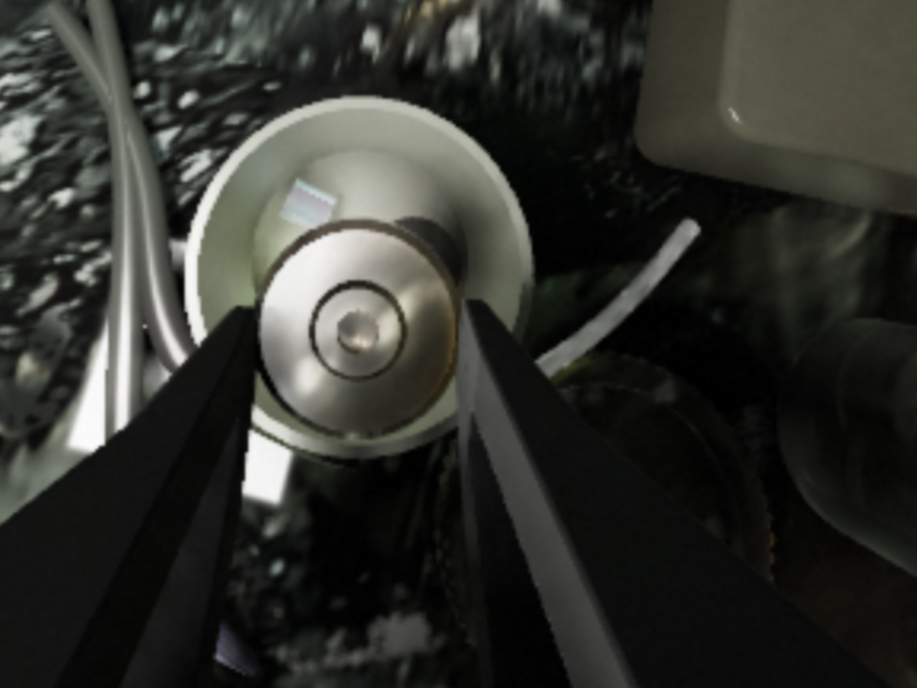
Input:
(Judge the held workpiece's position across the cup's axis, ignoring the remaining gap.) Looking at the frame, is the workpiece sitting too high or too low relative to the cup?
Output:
Too low
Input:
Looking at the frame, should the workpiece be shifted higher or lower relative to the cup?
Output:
Higher
